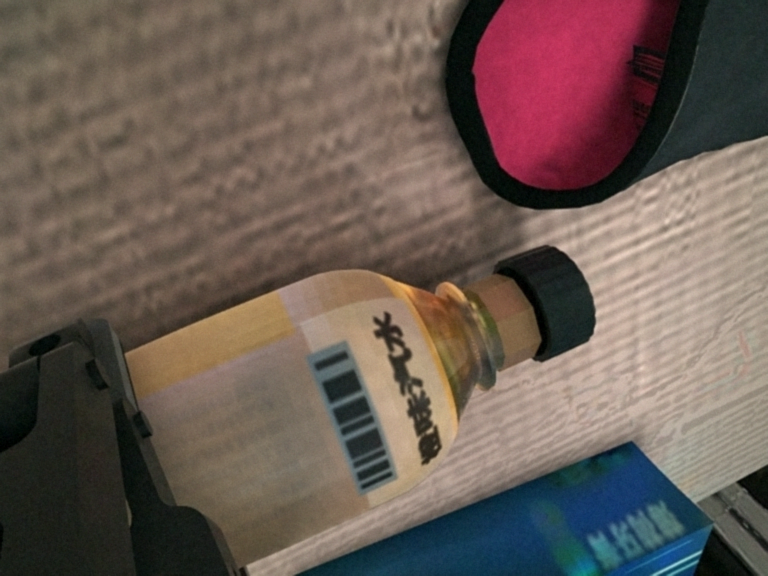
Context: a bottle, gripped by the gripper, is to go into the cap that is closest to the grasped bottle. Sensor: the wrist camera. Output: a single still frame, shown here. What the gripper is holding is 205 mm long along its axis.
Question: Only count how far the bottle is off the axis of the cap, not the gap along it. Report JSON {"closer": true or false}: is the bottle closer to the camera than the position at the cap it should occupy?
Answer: {"closer": false}
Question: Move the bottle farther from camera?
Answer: No
